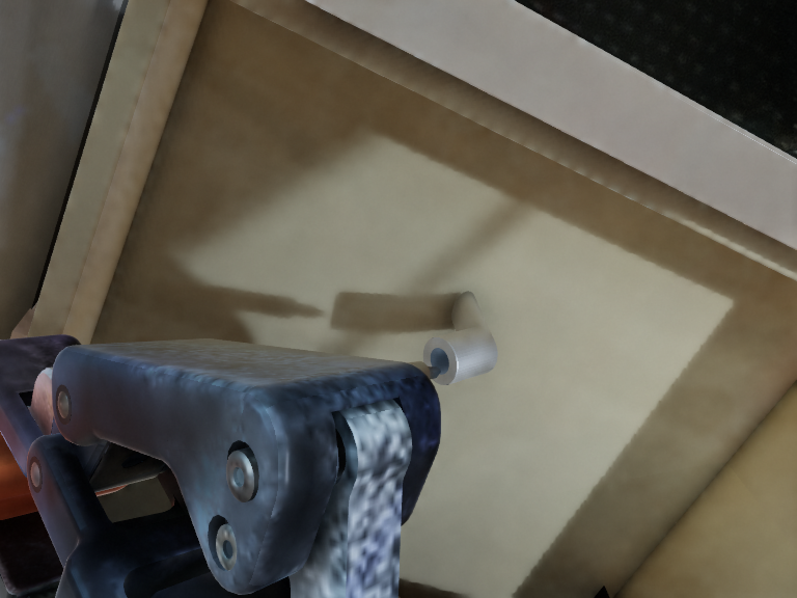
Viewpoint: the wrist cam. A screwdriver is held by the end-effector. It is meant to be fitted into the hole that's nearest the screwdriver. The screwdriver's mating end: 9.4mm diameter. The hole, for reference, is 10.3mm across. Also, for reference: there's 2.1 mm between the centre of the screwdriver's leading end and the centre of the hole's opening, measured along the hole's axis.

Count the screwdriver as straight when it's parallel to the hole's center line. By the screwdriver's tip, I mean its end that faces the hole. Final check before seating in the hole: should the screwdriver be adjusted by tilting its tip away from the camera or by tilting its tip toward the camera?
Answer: It should be adjusted by tilting its tip 9° toward the camera.
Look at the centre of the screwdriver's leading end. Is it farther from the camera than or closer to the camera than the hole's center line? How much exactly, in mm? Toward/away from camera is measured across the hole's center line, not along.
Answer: closer, 1 mm
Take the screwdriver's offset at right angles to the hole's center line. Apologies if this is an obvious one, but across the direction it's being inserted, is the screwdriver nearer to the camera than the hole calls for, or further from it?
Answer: nearer
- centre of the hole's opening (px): (439, 361)
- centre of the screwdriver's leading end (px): (440, 370)
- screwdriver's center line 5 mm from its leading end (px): (431, 372)
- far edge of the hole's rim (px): (431, 363)
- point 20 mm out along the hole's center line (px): (399, 372)
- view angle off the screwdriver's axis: 40°
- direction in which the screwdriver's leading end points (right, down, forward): [0.67, -0.03, 0.74]
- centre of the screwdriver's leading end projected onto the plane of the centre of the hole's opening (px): (444, 369)
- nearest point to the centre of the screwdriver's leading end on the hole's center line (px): (435, 362)
